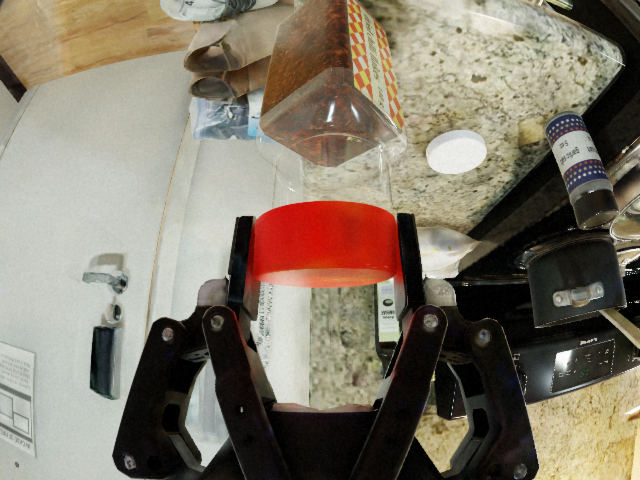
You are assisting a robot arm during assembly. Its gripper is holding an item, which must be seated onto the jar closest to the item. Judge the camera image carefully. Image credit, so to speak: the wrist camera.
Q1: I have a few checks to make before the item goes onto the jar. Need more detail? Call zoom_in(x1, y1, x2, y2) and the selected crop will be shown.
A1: zoom_in(240, 80, 460, 300)
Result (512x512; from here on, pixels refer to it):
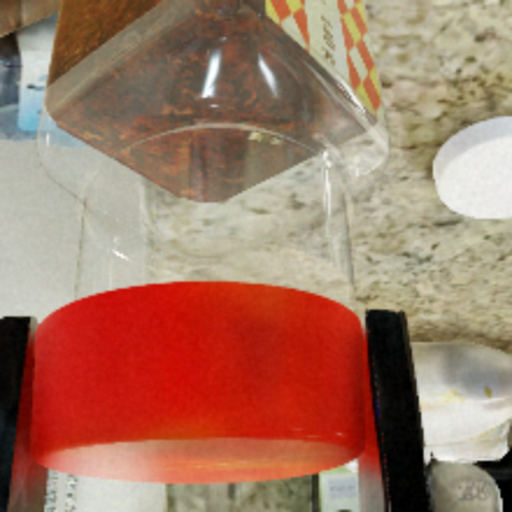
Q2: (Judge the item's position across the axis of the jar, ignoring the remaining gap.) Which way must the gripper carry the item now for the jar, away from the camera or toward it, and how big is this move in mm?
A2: Away from the camera, 2.3 mm.
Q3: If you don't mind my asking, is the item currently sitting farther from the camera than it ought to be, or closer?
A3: closer
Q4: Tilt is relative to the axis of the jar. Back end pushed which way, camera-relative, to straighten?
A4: Toward the camera.
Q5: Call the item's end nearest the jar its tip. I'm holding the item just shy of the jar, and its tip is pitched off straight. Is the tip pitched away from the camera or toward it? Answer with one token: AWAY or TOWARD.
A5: TOWARD
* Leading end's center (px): (198, 338)
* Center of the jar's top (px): (214, 314)
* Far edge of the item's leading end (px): (200, 379)
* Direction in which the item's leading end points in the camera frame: [0.00, -0.97, 0.26]
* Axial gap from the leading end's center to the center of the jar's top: 5.6 mm
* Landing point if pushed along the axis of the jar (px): (198, 308)
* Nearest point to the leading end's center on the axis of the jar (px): (214, 343)
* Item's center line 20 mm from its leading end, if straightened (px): (198, 450)
